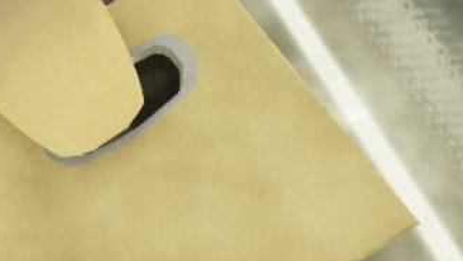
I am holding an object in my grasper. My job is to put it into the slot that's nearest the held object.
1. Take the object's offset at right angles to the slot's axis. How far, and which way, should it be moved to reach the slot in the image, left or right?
0.9 mm right

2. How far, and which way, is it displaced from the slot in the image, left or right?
0.9 mm left

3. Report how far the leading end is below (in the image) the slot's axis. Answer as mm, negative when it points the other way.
4.3

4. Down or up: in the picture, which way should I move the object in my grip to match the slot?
up

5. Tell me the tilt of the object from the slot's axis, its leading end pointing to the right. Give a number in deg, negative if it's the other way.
7

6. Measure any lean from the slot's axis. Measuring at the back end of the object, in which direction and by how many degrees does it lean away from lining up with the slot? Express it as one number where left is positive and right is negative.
+7°

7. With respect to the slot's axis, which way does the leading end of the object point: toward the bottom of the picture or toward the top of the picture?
Down

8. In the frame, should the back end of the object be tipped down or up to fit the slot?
down
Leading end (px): x=108, y=135
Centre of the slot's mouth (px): x=116, y=101

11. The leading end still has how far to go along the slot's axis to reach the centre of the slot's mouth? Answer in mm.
Hard to tell from nearly end-on: roughly 0 to 12 mm. A look from the side would settle it.
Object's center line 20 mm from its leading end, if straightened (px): x=99, y=134
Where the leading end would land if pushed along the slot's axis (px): x=109, y=136
